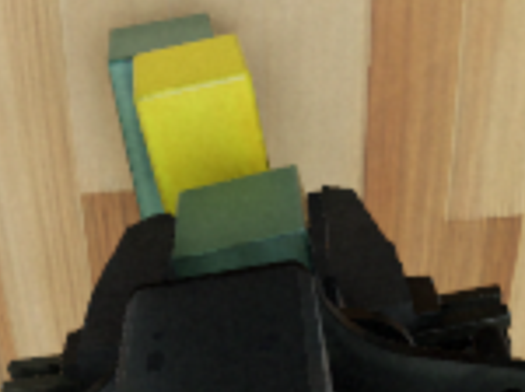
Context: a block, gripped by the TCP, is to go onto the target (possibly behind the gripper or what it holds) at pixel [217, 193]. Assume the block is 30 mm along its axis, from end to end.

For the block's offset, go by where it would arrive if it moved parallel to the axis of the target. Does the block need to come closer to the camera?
Yes.

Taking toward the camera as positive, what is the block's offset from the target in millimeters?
-6.7 mm

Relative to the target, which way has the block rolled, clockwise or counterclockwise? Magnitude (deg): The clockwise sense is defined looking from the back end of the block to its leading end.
counterclockwise, 3°

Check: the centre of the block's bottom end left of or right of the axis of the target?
right

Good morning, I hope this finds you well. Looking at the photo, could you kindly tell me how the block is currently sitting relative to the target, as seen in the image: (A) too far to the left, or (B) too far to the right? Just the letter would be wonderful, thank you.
B

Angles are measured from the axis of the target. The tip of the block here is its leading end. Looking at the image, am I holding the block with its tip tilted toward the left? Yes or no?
No

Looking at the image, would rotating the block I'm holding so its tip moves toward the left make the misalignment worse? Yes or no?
No

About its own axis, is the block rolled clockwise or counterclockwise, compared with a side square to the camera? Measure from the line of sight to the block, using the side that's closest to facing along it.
counterclockwise

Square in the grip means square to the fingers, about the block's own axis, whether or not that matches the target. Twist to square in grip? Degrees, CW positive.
+4°

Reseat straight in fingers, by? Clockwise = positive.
+4°
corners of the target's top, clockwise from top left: (131, 97), (250, 70), (293, 278), (188, 302)
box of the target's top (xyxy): [131, 70, 293, 302]
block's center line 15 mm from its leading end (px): (252, 262)
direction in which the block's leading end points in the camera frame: [-0.01, -0.47, 0.88]
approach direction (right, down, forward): [-0.12, -0.46, 0.88]
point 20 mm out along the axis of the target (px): (225, 236)
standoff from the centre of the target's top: 8.1 mm
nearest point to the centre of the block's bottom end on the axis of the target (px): (220, 210)
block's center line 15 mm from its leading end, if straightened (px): (259, 261)
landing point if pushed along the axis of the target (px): (247, 211)
